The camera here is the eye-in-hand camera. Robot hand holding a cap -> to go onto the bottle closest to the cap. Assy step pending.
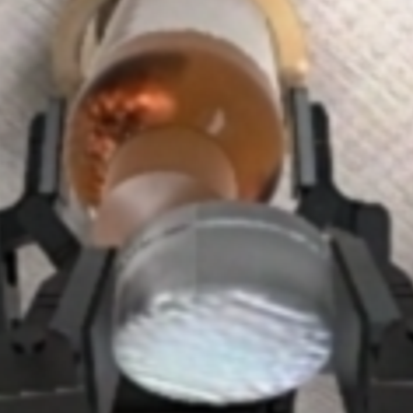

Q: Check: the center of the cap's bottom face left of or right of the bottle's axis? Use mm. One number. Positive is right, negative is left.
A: 13
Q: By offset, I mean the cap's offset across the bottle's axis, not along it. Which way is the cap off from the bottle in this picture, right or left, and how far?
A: Right, 13 mm
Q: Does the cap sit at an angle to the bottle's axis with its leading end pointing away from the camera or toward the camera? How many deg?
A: Toward, 19°
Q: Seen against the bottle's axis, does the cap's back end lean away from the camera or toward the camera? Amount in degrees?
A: Away, 19°
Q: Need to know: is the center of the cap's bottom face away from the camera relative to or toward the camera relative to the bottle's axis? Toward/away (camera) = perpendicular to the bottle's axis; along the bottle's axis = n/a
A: Toward
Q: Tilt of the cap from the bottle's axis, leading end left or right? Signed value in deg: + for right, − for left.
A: 0
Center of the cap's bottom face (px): (224, 269)
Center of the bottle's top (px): (164, 236)
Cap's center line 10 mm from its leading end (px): (225, 313)
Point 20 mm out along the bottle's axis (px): (161, 284)
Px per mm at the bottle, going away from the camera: 3.6
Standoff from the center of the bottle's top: 34 mm
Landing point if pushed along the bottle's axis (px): (219, 185)
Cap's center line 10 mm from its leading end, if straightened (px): (225, 300)
